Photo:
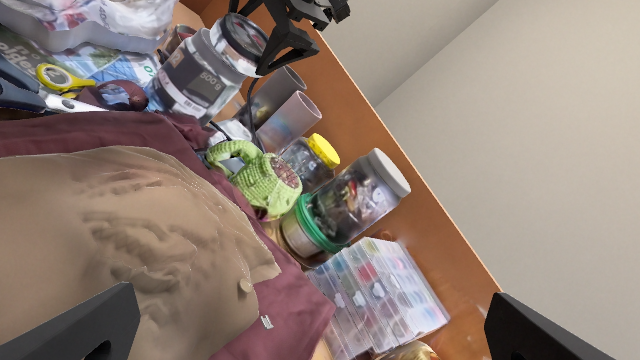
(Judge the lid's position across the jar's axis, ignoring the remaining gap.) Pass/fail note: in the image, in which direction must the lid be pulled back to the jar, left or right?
Left
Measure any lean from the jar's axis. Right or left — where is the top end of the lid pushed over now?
It is pushed over to the left.
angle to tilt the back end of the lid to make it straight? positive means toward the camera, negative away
-13°
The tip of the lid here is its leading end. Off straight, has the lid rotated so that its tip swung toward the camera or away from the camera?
Away from the camera
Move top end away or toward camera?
away
